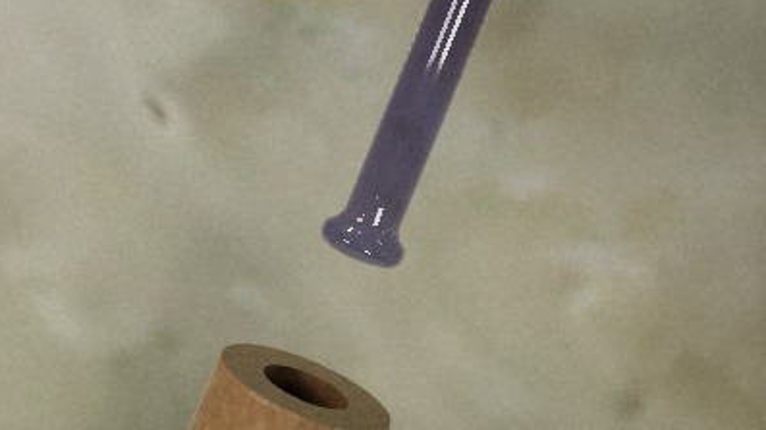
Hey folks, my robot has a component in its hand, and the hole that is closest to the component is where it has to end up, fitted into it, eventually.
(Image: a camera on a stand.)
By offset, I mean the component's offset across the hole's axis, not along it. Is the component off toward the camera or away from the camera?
toward the camera

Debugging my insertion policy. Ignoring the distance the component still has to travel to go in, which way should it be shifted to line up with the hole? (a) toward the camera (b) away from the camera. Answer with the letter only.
b

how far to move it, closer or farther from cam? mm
farther, 4.5 mm
